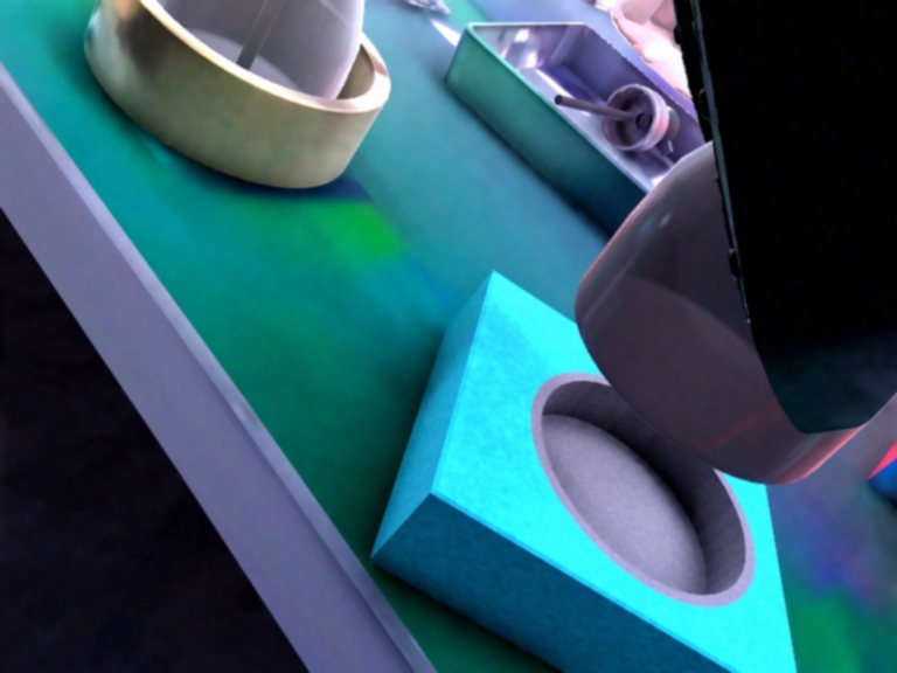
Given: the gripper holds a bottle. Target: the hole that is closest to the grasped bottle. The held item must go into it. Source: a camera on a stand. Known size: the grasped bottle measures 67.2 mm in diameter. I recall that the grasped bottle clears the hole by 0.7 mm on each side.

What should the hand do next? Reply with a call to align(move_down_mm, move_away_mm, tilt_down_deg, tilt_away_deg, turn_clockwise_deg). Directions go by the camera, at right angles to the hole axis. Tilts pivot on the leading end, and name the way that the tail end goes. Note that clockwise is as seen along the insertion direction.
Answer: align(11.4, 18.5, 3, 2, 0)
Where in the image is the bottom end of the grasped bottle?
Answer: [692, 372]
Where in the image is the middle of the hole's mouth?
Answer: [645, 479]
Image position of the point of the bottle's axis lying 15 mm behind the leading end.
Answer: [733, 327]
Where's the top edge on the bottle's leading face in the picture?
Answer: [588, 279]
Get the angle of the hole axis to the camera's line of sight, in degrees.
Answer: 59°
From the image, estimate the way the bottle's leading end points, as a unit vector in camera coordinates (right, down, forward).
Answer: [-0.46, 0.69, 0.55]
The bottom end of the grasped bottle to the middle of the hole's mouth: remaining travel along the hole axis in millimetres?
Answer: 40 mm
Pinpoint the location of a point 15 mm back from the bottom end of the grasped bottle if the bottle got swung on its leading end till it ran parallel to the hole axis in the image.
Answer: [736, 330]
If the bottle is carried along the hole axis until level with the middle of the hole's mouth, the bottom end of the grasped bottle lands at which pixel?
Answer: [588, 472]
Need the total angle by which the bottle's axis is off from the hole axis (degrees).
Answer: 4°
